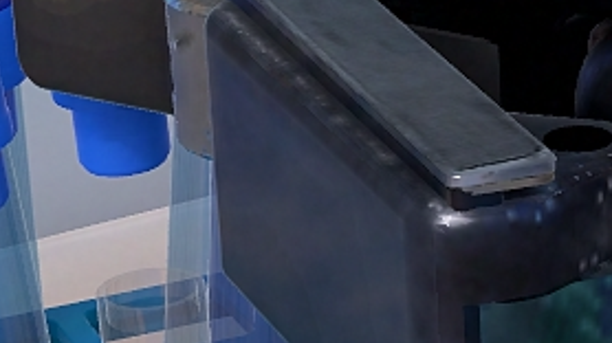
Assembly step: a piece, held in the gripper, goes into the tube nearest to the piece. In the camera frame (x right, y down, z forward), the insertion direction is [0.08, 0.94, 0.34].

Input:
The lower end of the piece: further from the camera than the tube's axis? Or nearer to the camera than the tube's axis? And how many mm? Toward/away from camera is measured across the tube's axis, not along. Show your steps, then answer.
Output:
Lower end at (125, 161), tube at (150, 289)
Gap along the axis ≈ 12.6 mm
Pushed straight in, it lands at (137, 270)
Its miss has a component of 20.3 px further from the camera
Scale that way ≈ 3.56 px/mm
Offset = 20.3 / 3.56 = 5.7 mm
=> 5.7 mm further

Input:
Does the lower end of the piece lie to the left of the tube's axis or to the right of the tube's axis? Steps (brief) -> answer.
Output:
Lower end at (125, 161), tube at (150, 289)
Gap along the axis ≈ 12.6 mm
Pushed straight in, it lands at (137, 270)
Its miss has a component of 11.6 px to the left
Scale that way ≈ 9.33 px/mm
Offset = 11.6 / 9.33 = 1.2 mm
=> left
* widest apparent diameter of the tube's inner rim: 94 px
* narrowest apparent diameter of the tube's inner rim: 36 px
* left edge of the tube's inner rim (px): (104, 294)
